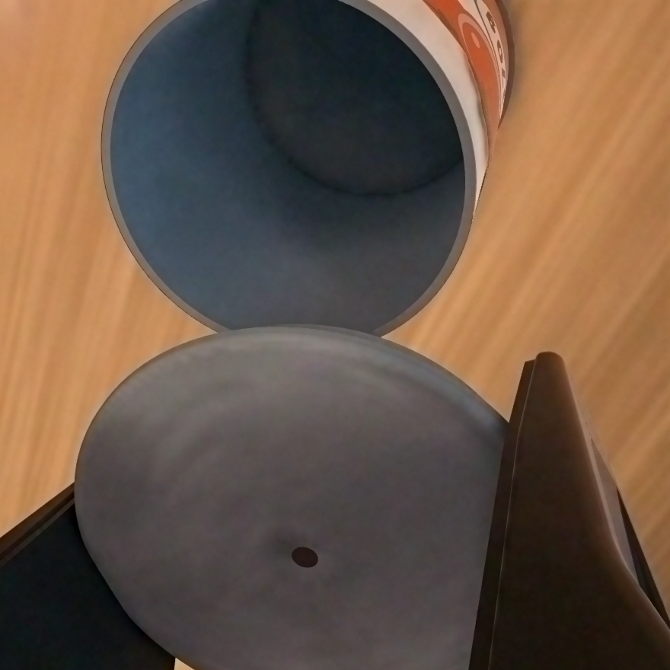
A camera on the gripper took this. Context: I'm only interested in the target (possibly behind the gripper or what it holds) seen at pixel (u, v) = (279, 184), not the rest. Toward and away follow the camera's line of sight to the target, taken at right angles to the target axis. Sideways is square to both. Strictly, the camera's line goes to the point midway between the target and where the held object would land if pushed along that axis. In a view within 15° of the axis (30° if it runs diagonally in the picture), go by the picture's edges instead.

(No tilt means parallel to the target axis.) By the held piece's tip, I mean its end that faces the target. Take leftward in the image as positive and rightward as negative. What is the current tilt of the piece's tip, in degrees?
2°

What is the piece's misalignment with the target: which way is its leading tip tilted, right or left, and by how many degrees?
Left, 2 degrees

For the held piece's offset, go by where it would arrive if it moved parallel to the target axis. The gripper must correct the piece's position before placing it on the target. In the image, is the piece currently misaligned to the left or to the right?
To the right

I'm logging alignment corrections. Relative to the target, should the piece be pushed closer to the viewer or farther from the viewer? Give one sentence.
It should be pushed closer to the viewer.

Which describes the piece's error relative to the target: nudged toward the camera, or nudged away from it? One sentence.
It's nudged away from the camera.

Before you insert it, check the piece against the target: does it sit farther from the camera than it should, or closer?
Farther
